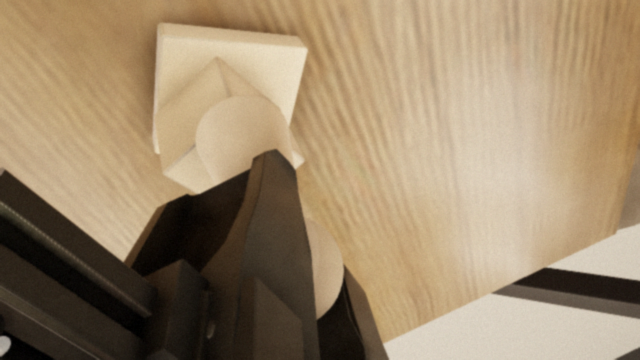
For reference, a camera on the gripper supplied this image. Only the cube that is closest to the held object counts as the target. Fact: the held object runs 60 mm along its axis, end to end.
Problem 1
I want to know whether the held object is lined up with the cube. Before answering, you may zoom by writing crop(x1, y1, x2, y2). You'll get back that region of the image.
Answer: crop(40, 0, 390, 350)
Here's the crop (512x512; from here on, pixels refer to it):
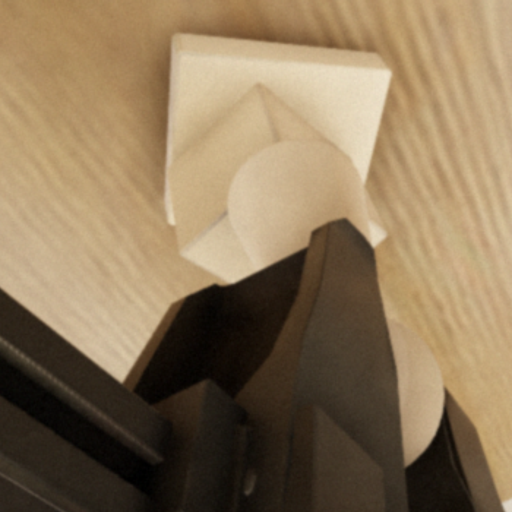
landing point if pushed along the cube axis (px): [289, 179]
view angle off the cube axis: 41°
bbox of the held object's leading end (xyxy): [227, 138, 363, 257]
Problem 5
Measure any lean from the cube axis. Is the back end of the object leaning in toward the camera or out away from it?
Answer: toward
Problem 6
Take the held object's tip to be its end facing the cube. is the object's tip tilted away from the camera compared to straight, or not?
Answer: yes
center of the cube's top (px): [288, 246]
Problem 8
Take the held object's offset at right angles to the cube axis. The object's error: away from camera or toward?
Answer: Toward the camera.
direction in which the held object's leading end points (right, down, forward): [-0.28, -0.55, 0.78]
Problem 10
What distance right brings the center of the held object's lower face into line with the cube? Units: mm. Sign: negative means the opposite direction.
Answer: -4.1
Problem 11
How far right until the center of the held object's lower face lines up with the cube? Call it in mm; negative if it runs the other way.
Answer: -4.1
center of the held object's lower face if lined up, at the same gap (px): [295, 267]
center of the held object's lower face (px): [296, 200]
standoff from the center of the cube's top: 6.6 mm
